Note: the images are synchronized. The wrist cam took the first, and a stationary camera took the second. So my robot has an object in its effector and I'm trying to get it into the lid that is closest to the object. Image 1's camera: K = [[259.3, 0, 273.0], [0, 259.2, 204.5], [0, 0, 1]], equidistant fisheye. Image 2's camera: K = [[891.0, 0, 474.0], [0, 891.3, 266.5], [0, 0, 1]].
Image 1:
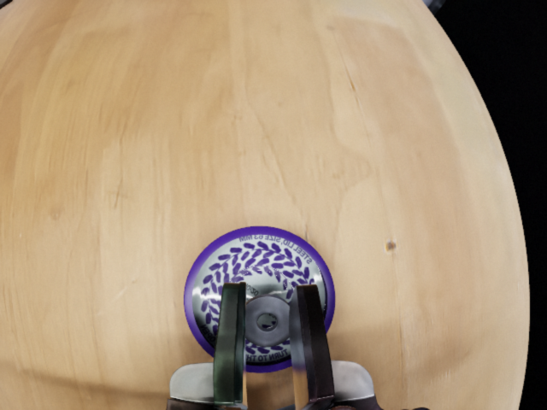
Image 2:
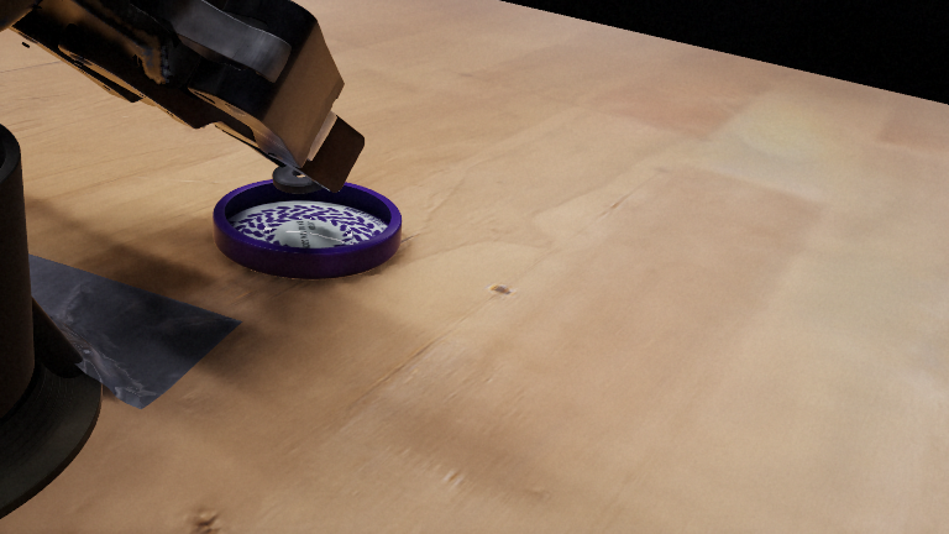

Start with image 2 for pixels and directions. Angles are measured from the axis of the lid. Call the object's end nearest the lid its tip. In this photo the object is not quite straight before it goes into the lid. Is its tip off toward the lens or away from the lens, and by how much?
Away from the lens, 5°
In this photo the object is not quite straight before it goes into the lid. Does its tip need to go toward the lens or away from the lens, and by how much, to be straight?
Toward the lens, 5°
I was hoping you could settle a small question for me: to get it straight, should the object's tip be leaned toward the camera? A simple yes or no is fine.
Yes
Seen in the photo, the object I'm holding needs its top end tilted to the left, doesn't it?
No
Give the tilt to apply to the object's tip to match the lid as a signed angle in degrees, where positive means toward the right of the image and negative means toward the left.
-8°
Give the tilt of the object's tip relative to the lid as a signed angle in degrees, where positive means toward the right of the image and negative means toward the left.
+8°
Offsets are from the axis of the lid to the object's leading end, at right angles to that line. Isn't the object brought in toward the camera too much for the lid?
Yes
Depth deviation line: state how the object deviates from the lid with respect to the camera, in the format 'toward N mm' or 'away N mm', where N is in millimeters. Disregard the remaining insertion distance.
toward 3.9 mm
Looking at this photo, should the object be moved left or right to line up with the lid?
It should be moved right.
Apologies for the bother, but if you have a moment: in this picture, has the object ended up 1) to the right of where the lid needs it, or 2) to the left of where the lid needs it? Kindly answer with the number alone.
2
